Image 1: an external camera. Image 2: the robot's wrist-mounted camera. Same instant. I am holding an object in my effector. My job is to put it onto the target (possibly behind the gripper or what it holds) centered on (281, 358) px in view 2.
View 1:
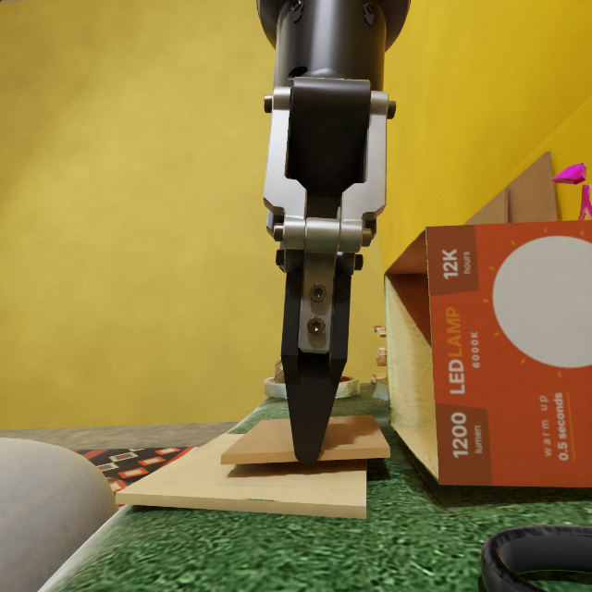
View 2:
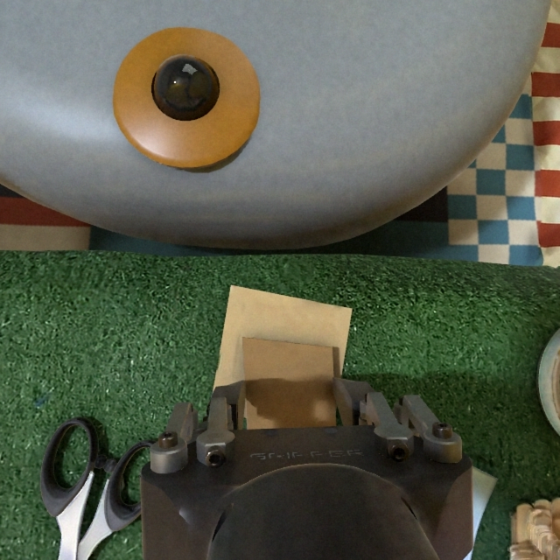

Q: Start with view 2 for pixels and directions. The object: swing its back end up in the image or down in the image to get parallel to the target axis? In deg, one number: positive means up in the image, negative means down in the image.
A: 1
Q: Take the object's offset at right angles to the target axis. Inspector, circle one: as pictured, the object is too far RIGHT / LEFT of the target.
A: Right
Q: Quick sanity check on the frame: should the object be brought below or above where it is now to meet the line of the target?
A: Above
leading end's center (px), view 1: [310, 439]
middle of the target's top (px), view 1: [268, 456]
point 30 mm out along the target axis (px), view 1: [265, 376]
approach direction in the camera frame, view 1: [0.05, 0.99, -0.14]
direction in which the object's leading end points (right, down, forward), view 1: [0.04, 0.99, -0.14]
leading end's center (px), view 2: [288, 387]
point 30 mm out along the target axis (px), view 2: [283, 364]
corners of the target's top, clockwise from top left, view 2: [230, 285], [353, 305], [334, 433], [207, 412]
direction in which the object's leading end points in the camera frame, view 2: [-0.02, 0.07, 1.00]
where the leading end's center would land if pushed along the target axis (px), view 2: [287, 386]
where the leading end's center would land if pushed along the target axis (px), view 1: [311, 451]
